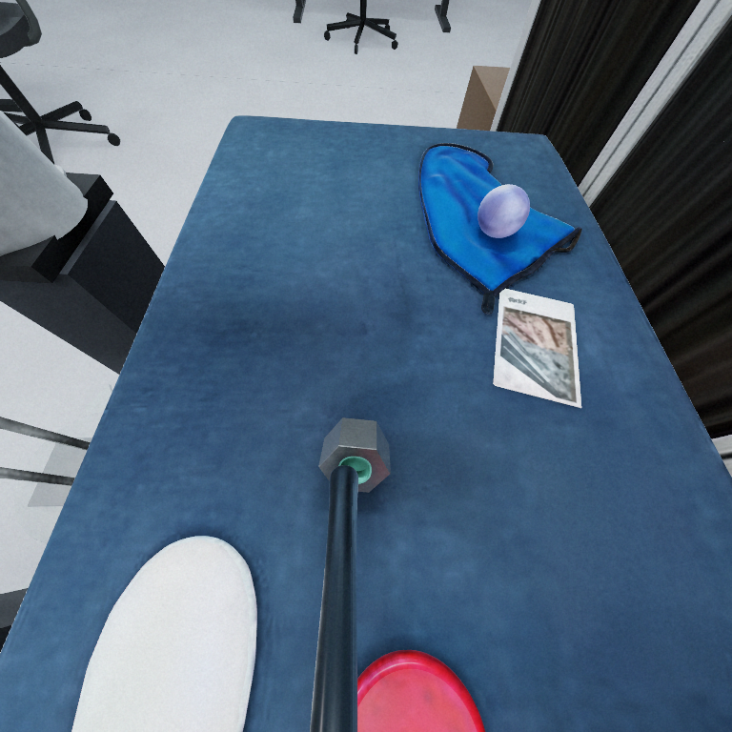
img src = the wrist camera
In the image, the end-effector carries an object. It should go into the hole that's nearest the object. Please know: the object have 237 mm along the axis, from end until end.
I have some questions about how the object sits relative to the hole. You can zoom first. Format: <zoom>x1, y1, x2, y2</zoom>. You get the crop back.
<zoom>260, 390, 450, 580</zoom>
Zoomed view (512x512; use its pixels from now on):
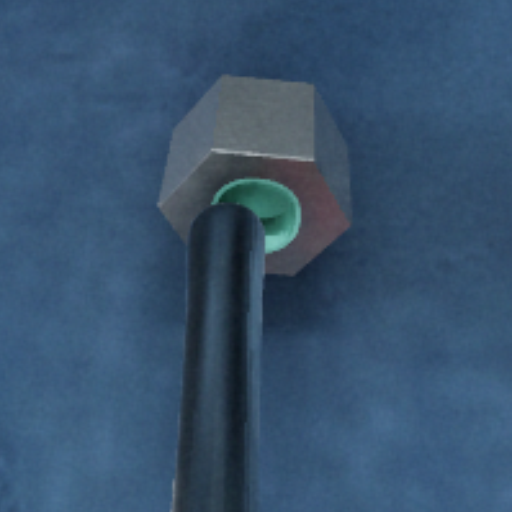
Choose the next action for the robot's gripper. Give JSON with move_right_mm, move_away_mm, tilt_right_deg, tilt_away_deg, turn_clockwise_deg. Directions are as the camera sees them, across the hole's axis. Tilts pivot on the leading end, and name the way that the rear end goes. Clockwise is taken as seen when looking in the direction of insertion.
{"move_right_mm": 7.2, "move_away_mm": 1.8, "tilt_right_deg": -3, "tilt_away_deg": 1, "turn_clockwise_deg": 0}
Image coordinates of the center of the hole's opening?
[255, 217]
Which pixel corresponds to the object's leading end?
[226, 229]
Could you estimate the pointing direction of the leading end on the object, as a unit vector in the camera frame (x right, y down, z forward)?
[-0.03, -0.47, 0.88]
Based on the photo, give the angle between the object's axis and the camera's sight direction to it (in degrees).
48
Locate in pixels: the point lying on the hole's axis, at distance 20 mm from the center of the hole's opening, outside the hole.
[250, 281]
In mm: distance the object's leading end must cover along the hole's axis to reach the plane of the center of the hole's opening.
6.5 mm
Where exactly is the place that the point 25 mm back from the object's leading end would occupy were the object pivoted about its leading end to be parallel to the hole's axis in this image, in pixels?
[217, 316]
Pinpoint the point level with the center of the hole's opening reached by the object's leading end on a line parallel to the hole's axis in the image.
[229, 210]
